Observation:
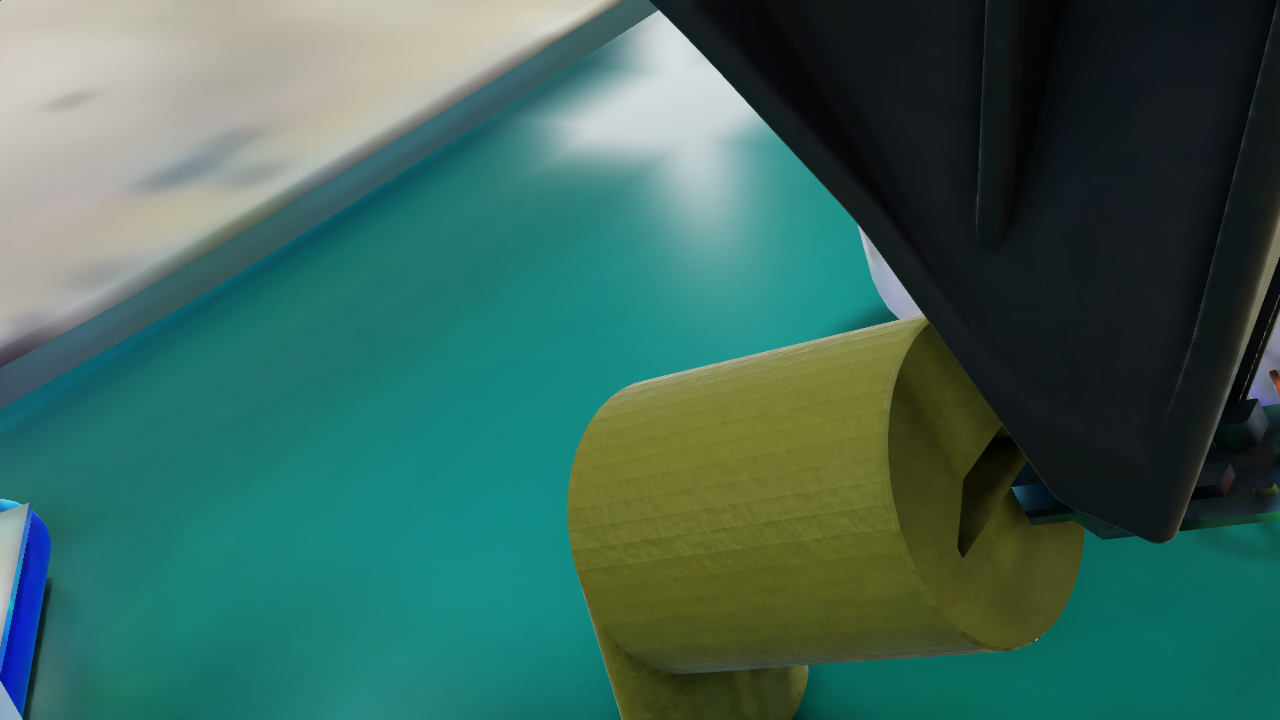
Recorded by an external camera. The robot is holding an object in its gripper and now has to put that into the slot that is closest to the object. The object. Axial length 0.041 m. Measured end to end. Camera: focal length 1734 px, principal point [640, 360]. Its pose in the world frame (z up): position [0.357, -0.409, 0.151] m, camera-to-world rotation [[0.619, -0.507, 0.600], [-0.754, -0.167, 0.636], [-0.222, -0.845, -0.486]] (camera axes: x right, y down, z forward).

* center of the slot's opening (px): [992, 475]
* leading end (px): [1032, 479]
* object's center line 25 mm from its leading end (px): [1248, 449]
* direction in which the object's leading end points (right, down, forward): [-0.71, 0.17, 0.68]
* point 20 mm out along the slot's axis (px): [1161, 449]

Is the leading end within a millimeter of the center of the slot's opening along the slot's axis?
yes
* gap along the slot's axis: 0.0007 m
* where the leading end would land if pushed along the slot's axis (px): [1027, 480]

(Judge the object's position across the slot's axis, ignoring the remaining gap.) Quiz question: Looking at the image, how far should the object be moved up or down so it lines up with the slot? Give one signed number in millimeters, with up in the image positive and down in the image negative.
+1.1 mm

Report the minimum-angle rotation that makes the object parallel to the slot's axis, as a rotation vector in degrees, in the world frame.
[-1, 0, -1]

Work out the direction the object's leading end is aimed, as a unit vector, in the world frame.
[-0.12, 0.94, -0.32]

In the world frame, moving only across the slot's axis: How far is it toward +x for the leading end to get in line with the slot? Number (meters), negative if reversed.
-0.0053

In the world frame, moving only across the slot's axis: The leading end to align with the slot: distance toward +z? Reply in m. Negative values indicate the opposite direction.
+0.0040

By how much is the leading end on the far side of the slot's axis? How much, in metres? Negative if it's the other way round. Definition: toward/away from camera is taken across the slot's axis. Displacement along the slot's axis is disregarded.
+0.0066

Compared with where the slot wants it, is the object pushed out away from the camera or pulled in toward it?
Pushed out

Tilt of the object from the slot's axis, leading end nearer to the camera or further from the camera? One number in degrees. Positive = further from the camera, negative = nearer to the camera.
-1
